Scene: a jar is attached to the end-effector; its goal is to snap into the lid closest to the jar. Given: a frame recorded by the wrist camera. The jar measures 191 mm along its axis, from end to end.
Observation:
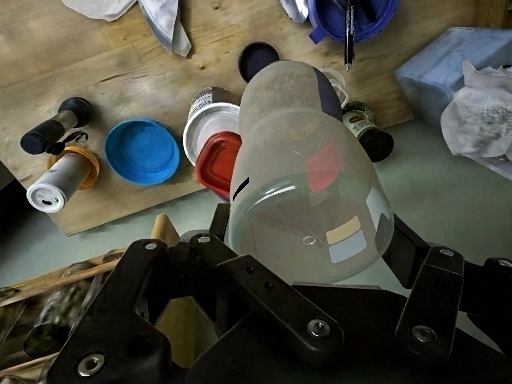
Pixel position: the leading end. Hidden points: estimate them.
(283, 90)

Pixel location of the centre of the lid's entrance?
(259, 65)

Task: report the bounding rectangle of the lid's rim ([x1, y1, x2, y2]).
[240, 44, 278, 85]

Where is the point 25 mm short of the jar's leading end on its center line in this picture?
(285, 101)

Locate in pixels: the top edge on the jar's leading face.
(285, 59)

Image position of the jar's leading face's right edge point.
(313, 90)

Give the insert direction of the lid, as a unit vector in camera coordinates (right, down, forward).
[-0.14, -0.51, 0.85]

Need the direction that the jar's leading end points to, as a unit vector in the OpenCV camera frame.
[0.01, -0.67, 0.74]

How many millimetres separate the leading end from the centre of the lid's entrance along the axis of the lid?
Can't tell exactly when looking along the axis: about 169 to 219 mm. A side view would settle it.

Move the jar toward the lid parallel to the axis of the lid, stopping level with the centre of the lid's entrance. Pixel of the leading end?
(256, 63)

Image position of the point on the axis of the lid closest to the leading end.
(288, 93)

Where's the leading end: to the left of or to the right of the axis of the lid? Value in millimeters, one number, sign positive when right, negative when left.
-4.9

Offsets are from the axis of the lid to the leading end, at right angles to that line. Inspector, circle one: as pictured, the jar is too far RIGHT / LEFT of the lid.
Left

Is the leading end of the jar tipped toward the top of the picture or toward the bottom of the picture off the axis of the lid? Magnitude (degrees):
11° up

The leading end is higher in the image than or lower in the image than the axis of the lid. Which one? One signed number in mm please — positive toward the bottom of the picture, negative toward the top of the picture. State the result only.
-3.6

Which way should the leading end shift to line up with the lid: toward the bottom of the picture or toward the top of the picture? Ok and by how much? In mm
3.6 mm down

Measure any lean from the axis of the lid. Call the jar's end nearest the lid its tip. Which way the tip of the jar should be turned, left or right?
It should be turned to the left.

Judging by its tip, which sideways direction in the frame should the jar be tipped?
Left
